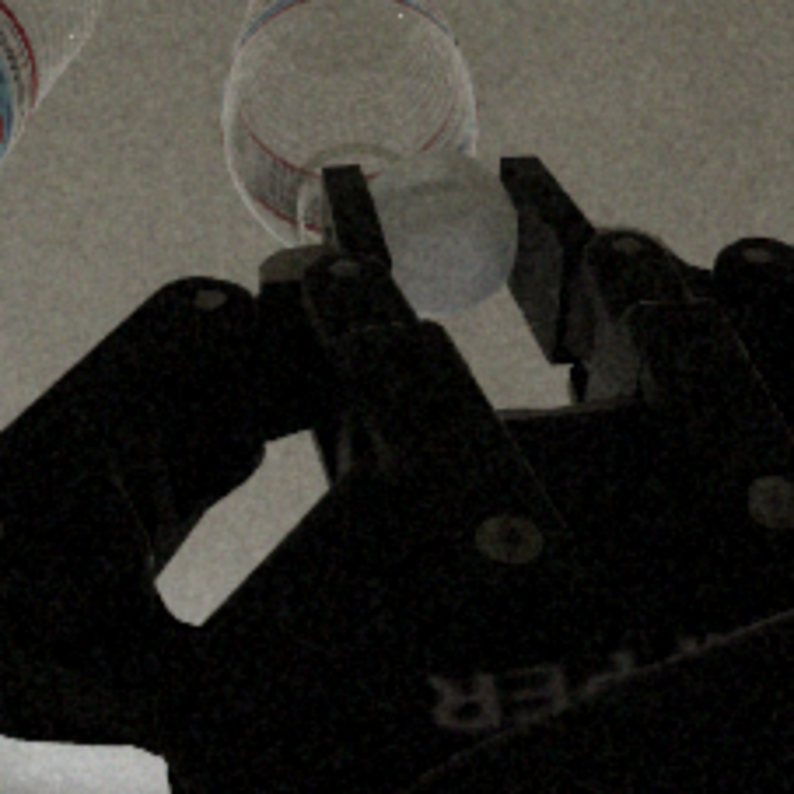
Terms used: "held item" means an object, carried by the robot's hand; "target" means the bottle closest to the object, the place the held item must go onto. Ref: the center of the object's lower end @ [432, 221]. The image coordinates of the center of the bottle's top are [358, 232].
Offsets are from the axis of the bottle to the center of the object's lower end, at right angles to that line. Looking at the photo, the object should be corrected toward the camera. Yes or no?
No
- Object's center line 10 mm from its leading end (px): [443, 248]
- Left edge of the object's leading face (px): [354, 236]
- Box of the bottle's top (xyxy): [300, 179, 416, 282]
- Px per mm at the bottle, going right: 5.2
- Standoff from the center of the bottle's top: 9.4 mm
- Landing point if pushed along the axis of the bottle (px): [426, 197]
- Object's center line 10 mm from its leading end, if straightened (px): [438, 249]
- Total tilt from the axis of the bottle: 5 deg
